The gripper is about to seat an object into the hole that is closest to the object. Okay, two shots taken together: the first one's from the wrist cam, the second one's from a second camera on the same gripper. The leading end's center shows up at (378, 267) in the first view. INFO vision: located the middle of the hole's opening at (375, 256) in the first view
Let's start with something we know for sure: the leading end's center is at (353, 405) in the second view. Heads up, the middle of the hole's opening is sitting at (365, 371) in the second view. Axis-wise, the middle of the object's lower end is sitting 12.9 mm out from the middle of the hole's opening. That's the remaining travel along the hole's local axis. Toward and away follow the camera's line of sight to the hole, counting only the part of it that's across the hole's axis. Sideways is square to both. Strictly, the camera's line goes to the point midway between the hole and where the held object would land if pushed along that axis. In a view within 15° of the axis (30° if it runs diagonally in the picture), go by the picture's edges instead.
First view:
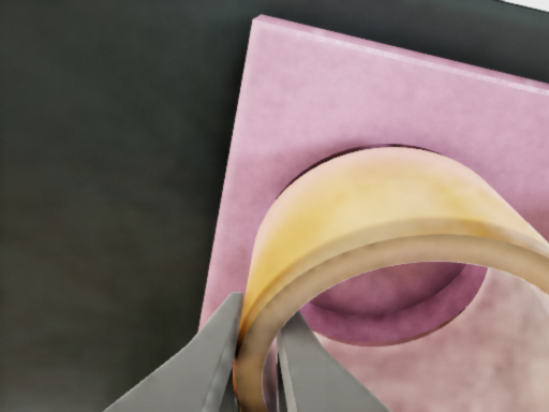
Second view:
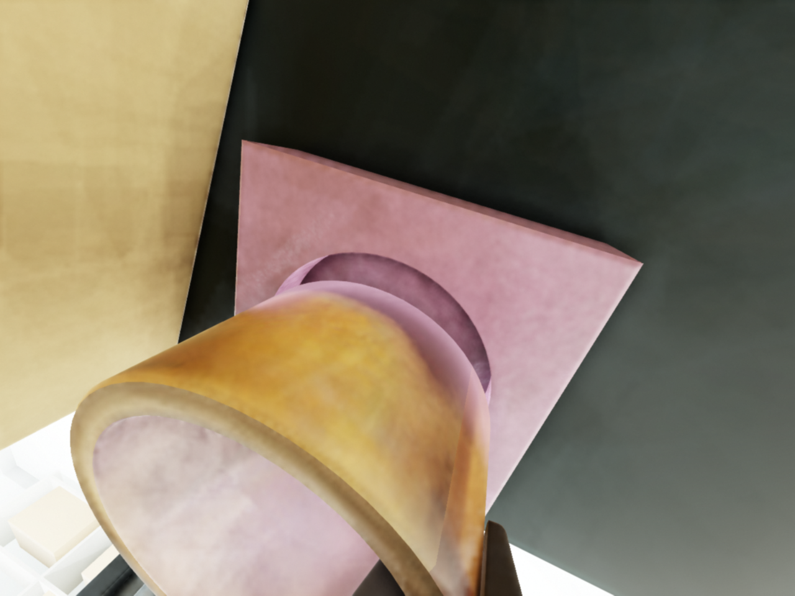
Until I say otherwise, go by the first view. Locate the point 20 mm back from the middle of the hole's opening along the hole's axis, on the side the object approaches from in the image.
(386, 291)

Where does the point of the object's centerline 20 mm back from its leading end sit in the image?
(390, 308)

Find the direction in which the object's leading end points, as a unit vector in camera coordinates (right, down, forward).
[0.05, -0.45, 0.89]

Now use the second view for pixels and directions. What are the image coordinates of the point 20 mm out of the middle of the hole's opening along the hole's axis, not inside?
(338, 408)

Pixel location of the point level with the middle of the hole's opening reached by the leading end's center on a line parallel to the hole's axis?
(369, 382)

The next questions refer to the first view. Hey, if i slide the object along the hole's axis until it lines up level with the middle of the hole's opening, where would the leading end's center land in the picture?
(372, 246)

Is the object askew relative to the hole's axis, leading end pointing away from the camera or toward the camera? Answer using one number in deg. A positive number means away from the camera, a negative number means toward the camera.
+1

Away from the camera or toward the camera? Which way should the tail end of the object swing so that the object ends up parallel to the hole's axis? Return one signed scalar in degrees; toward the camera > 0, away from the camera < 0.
-1

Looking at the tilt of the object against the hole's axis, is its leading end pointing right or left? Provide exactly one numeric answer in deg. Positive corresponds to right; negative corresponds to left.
0

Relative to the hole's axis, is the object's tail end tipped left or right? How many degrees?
0 degrees

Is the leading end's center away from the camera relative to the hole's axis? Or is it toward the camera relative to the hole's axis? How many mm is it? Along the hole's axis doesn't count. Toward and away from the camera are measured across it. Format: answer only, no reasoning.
4.4 mm toward

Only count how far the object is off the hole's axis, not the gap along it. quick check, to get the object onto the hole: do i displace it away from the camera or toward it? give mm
away from the camera, 4.4 mm
